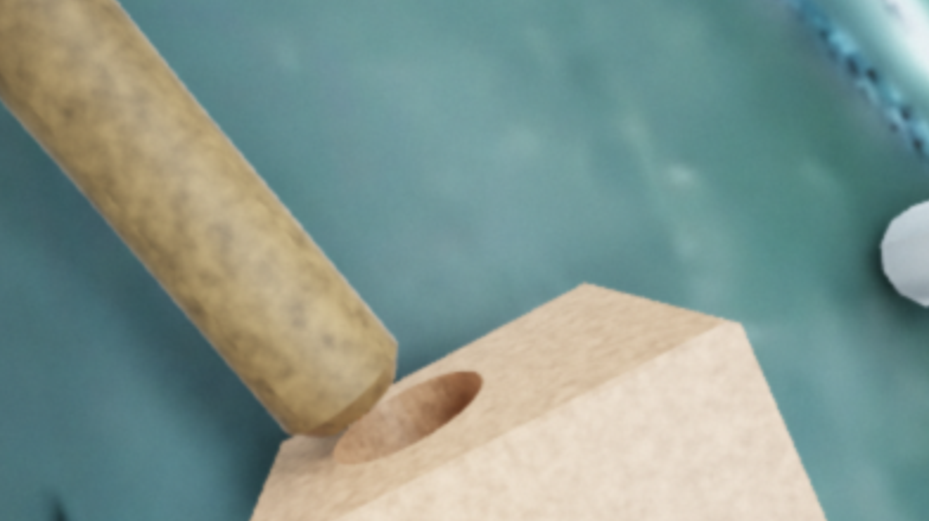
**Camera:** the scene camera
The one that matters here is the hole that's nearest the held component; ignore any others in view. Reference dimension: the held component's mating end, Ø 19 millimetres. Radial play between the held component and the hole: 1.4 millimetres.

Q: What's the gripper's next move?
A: Swing the held component's back end 10° right and 4° away from the camera, pivoting on its leading end. Shift the held component 5 mm right and 4 mm toward the camera. Then push it straight in.
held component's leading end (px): (354, 401)
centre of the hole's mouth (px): (406, 414)
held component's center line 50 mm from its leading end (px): (84, 84)
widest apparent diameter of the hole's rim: 169 px
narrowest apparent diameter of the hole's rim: 51 px
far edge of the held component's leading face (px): (347, 385)
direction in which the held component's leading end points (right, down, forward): [0.62, 0.75, 0.24]
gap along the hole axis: 4 mm
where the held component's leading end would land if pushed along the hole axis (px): (368, 425)
